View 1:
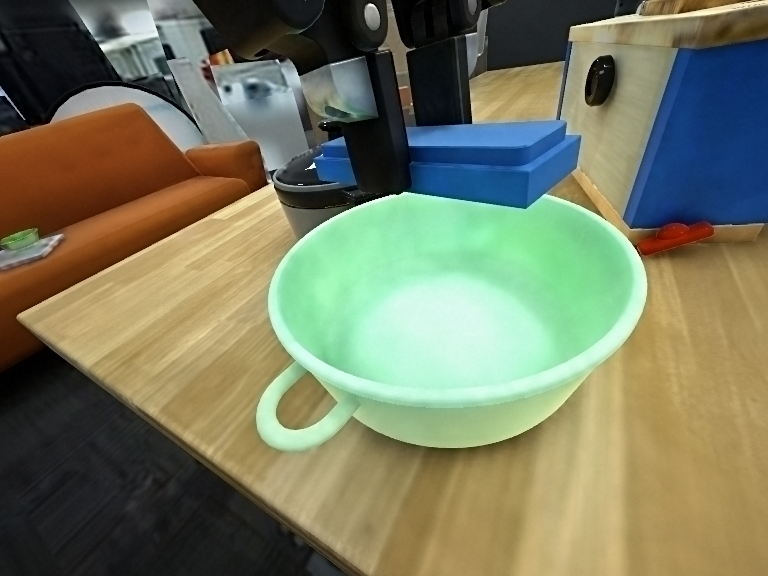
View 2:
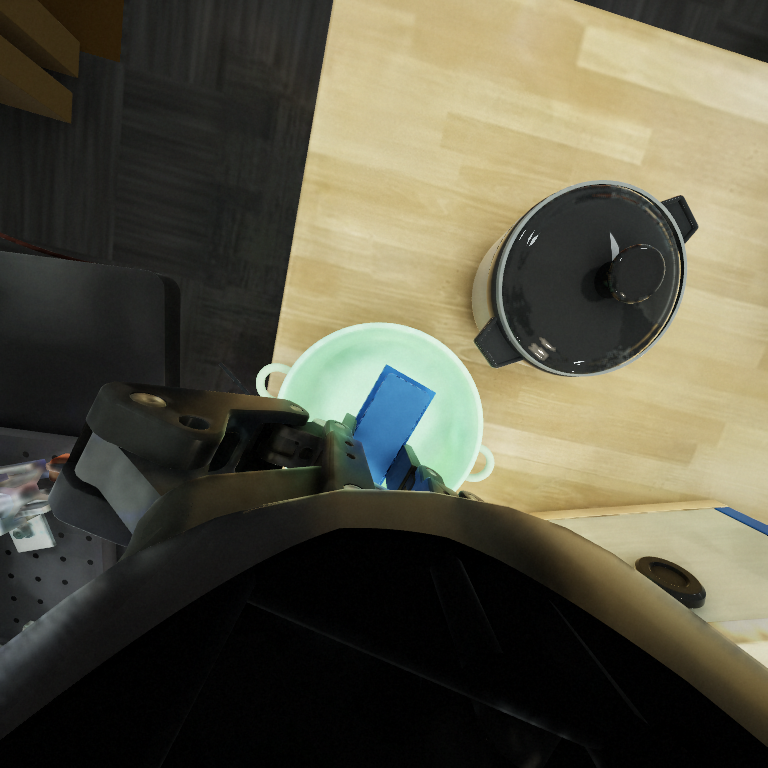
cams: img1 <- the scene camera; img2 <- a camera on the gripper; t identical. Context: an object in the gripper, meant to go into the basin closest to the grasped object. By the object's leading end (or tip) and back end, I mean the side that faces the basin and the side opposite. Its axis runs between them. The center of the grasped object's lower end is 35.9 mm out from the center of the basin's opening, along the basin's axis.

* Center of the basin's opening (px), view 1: (435, 249)
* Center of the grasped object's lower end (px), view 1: (422, 175)
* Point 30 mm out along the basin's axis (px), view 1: (431, 185)
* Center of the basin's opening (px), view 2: (379, 429)
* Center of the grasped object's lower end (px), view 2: (369, 446)
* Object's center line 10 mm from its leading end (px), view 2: (368, 452)
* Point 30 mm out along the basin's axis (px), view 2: (378, 445)
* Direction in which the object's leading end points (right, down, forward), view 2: [-0.04, -0.11, 0.99]
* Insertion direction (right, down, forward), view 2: [-0.02, -0.16, 0.99]
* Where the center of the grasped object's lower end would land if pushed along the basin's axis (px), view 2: (371, 427)
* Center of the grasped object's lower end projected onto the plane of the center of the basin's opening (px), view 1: (428, 256)

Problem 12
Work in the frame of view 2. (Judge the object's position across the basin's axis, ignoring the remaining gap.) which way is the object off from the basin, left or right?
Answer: left

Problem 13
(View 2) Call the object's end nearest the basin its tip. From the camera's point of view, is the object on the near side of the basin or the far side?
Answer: The near side.

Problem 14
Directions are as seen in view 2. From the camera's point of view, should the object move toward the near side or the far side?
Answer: Toward the far side.

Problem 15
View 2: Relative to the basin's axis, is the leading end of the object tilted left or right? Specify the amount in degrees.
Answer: 1° left

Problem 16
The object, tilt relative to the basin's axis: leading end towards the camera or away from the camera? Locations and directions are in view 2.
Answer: Away
